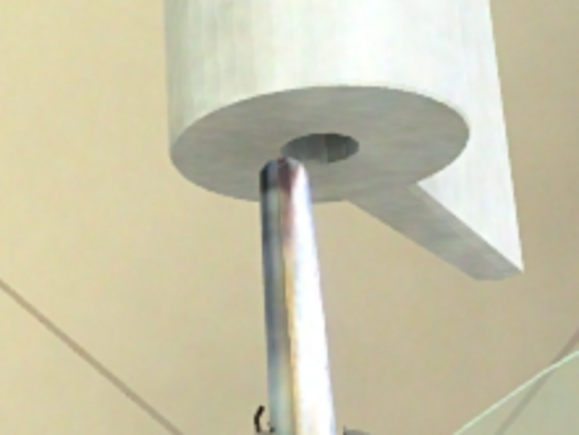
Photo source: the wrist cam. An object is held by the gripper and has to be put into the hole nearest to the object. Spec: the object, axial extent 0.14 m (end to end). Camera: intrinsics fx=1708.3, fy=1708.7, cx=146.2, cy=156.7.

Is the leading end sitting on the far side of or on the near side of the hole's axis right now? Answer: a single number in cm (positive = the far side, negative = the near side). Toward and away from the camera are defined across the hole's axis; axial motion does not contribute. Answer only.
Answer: -0.94
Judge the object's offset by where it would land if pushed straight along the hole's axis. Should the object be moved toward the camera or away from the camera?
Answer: away from the camera
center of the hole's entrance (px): [319, 149]
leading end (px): [282, 162]
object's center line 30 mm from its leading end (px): [297, 367]
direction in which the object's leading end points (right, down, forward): [-0.04, -0.92, 0.39]
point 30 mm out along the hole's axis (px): [335, 344]
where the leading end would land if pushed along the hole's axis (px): [279, 126]
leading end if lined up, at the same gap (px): [322, 184]
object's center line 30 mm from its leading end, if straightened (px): [296, 367]
